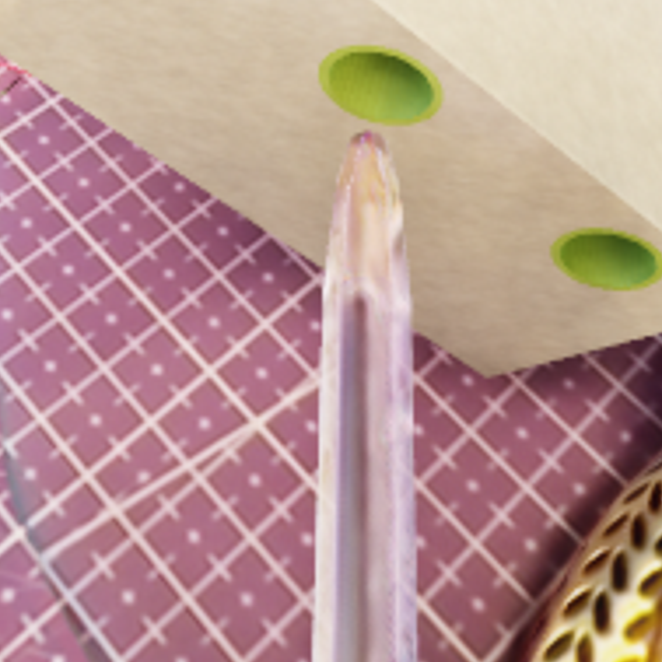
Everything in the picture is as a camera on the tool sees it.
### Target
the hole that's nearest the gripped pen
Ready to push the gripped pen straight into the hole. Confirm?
No. Swing the gripped pen's tail end 13 deg left, pivoting on its leading end. Then push it straight in.
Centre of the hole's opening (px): (380, 86)
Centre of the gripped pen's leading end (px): (367, 131)
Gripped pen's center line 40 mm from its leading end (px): (365, 548)
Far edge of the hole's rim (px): (372, 116)
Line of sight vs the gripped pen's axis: 59 deg
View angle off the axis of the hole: 54 deg

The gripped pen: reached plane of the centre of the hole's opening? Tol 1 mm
No
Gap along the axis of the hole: 5.9 mm
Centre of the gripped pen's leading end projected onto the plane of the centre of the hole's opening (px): (380, 86)
